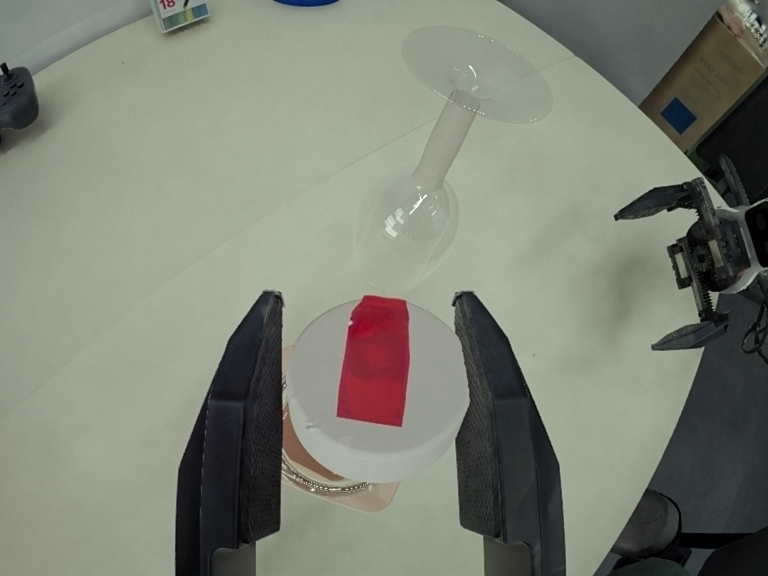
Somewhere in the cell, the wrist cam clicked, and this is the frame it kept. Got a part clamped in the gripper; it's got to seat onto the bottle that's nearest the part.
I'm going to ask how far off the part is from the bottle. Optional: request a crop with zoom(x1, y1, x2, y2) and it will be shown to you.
zoom(210, 250, 530, 570)
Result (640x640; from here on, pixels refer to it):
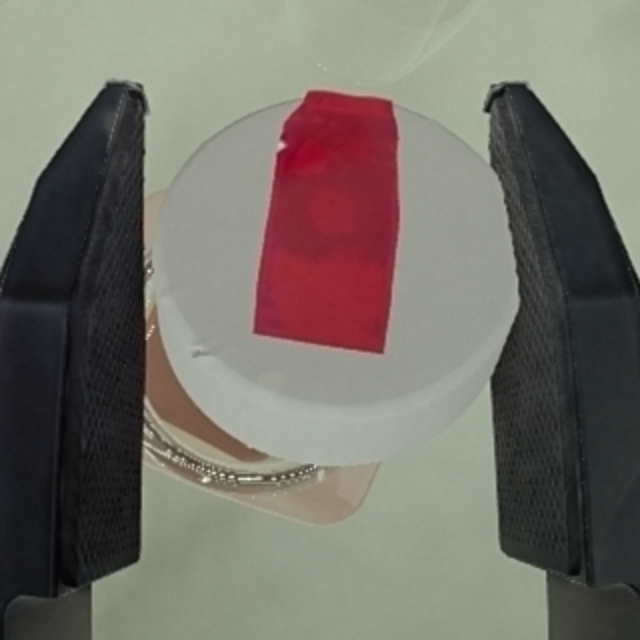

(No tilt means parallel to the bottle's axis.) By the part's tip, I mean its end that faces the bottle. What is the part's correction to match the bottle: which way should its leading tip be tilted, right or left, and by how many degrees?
Left, 7.7 degrees

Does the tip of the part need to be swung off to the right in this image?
No.

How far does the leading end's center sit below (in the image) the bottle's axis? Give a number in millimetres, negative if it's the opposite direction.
-5

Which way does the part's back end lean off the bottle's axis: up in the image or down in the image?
up

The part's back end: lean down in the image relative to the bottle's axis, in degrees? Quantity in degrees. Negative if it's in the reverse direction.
-17.2

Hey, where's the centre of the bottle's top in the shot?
x=259, y=345

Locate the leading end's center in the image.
x=334, y=297

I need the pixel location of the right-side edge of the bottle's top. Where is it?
x=398, y=348

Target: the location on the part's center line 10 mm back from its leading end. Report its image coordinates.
x=339, y=256

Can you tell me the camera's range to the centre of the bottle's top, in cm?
10.0 cm

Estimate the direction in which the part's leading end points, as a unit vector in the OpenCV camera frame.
[-0.06, 0.66, 0.75]

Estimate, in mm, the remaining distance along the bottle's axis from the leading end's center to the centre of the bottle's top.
Unclear when looking along the axis: roughly 2 to 13 mm. A look from the side would settle it.

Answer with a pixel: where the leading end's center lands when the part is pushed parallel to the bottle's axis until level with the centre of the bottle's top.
x=319, y=307

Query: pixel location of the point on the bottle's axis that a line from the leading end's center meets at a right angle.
x=268, y=338

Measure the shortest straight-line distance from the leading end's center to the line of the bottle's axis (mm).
9
